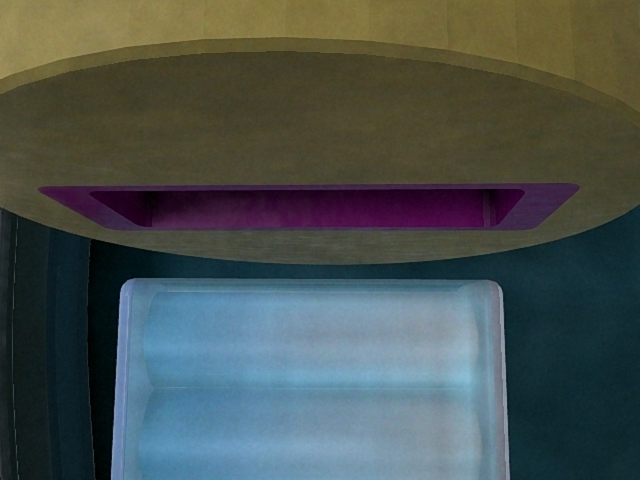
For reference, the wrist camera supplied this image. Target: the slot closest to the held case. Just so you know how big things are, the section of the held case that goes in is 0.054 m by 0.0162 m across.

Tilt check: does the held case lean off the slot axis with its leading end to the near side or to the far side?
Near side
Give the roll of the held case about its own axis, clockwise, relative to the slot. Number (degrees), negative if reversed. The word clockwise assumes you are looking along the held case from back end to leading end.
5
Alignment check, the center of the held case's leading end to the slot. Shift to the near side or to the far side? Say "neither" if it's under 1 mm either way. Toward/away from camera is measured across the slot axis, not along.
Near side
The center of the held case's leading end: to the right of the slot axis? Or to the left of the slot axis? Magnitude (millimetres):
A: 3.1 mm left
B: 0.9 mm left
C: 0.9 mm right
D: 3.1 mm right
C
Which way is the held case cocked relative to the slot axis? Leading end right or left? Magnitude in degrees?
Left, 1°
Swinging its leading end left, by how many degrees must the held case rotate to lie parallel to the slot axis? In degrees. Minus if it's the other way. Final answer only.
-1
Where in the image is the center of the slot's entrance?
(307, 210)
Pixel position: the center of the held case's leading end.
(312, 281)
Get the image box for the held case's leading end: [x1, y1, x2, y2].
[118, 275, 504, 286]
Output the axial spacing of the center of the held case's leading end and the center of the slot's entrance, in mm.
9.9 mm
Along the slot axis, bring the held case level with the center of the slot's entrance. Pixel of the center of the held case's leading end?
(313, 217)
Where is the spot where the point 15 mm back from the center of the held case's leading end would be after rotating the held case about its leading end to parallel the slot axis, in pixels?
(310, 382)
